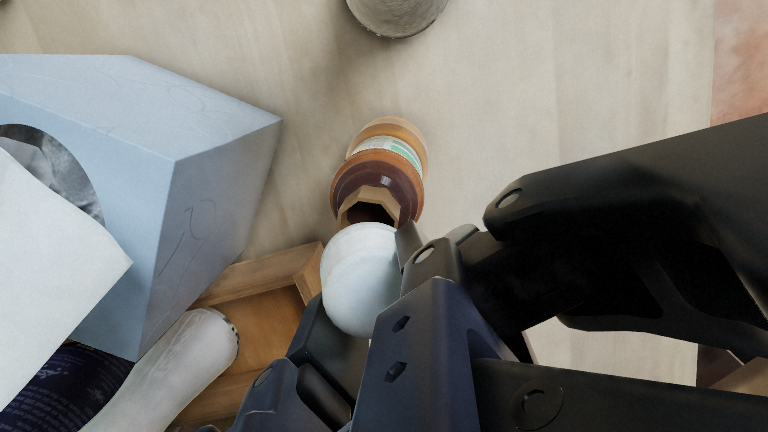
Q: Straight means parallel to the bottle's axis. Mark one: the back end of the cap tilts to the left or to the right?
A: right
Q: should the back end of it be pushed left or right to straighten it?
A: left
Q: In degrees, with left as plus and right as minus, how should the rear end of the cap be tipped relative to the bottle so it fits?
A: +11°
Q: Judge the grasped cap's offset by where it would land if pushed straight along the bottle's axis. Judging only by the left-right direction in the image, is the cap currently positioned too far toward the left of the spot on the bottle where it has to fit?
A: No
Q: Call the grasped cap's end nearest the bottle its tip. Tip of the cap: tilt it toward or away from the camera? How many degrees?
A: Toward, 4°
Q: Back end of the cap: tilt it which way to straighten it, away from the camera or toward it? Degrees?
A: Away from the camera, 4°
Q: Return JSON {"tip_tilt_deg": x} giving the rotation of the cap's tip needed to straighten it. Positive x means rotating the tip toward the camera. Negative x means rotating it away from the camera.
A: {"tip_tilt_deg": 4}
